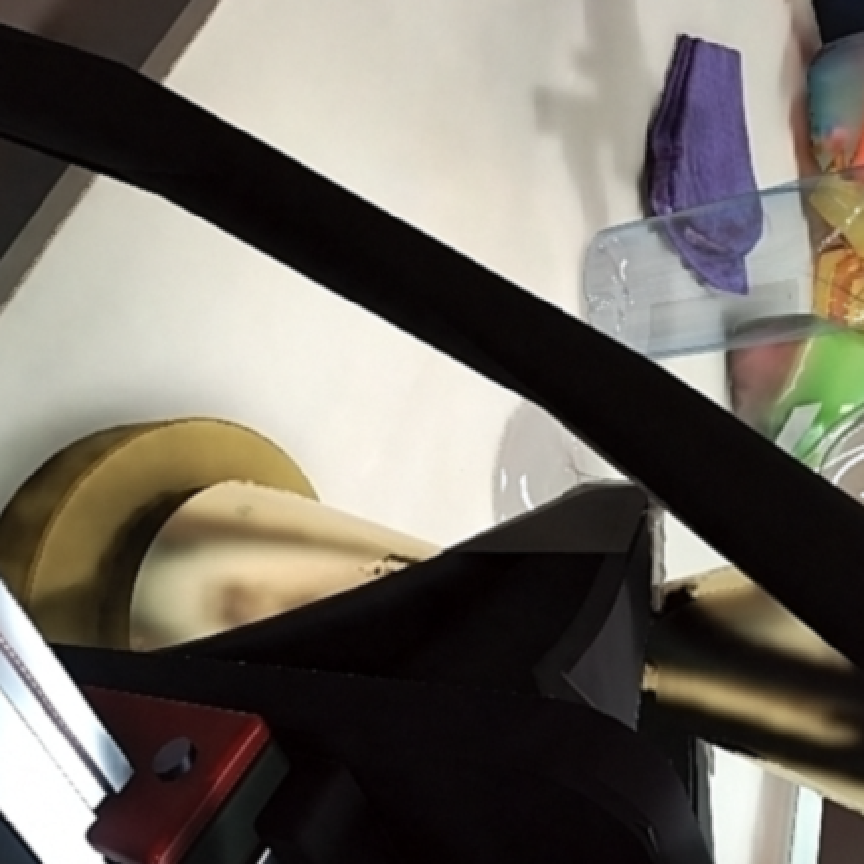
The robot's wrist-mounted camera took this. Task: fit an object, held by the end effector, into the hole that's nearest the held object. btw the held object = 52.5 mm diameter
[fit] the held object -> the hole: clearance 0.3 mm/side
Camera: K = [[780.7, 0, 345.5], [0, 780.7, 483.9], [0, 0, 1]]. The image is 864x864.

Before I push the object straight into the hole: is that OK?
Not yet. Tilt the object's rear end 3° toward the bottom of the picture, pivoting on its leading end. Move the object 5 mm away from the viewer. Then push it straight in.
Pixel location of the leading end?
(249, 616)
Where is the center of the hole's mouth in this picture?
(211, 612)
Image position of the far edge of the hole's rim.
(298, 626)
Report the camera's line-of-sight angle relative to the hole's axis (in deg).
39°
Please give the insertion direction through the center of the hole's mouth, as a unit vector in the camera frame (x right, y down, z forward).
[-0.75, 0.01, 0.67]
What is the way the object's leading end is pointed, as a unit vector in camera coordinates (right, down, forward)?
[-0.74, 0.06, 0.67]
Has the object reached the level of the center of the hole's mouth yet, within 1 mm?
No
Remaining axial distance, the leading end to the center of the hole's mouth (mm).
17 mm
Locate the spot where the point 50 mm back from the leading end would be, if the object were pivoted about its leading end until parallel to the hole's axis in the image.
(470, 650)
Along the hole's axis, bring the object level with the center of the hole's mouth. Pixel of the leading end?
(195, 608)
